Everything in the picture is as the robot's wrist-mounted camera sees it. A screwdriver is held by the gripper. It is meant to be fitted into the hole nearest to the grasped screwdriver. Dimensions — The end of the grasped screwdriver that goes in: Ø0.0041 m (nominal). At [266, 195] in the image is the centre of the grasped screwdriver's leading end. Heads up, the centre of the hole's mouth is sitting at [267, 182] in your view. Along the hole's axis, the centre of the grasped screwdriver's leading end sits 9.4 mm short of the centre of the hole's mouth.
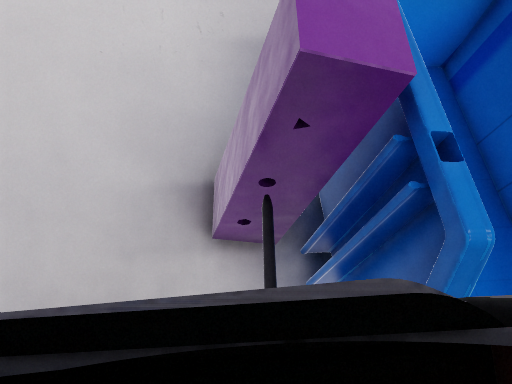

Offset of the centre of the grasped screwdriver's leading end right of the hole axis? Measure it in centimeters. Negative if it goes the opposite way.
-0.03

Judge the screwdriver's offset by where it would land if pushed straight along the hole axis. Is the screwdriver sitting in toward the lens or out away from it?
in

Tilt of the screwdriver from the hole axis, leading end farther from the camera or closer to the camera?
farther

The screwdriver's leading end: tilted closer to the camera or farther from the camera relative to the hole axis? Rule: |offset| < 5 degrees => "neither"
farther

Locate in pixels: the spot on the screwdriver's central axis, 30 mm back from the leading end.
[269, 266]

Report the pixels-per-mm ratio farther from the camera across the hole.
1.3

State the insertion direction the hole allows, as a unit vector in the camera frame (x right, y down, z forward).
[-0.01, -0.87, 0.50]

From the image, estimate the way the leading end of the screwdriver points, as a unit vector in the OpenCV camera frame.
[-0.02, -0.79, 0.62]

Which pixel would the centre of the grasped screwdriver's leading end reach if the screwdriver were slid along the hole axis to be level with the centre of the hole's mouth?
[266, 173]

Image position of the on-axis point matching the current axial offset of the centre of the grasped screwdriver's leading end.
[267, 203]

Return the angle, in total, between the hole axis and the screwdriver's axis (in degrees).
8 degrees
